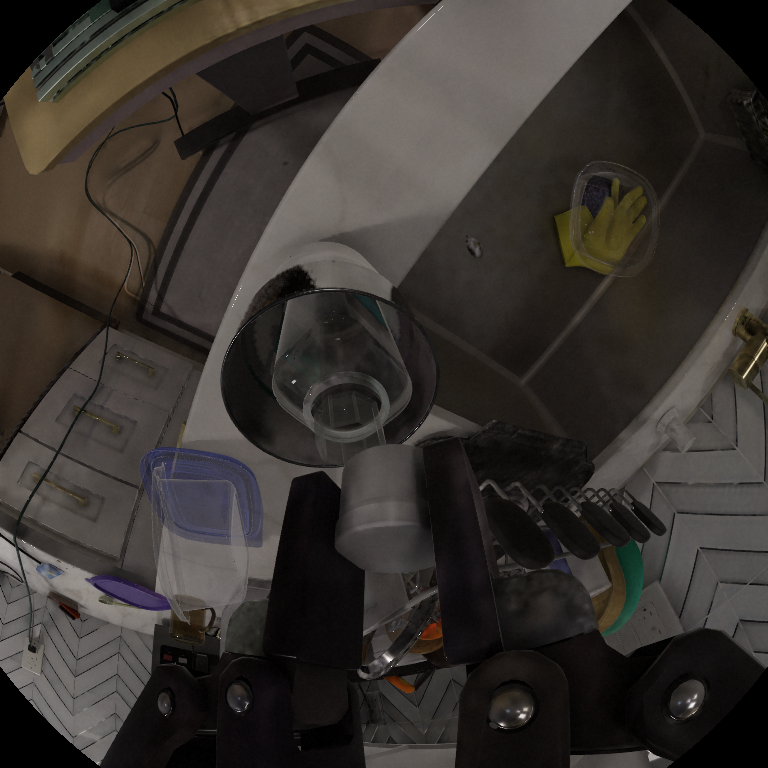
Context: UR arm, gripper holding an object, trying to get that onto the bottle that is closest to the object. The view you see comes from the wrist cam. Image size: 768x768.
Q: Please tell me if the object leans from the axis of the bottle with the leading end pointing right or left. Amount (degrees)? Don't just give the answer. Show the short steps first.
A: Leading end at (393, 477)
10 mm back along its center line: (394, 515)
If it were straight, that would be at (402, 514)
The difference has a component of 8.5 px left
At about 4.84 px/mm, that's 8.5 / 4.84 = 1.8 mm
Its back end leans asin(1.8 / 10) = 10° that way, so its leading end points right
So: right, 10 degrees
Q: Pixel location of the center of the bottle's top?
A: (351, 445)
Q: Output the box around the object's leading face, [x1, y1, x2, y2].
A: [342, 442, 444, 505]
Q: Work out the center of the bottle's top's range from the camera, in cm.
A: 8.2 cm
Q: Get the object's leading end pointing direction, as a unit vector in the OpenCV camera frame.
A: [0.00, -0.59, 0.81]
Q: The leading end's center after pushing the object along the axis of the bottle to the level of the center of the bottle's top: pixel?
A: (384, 440)
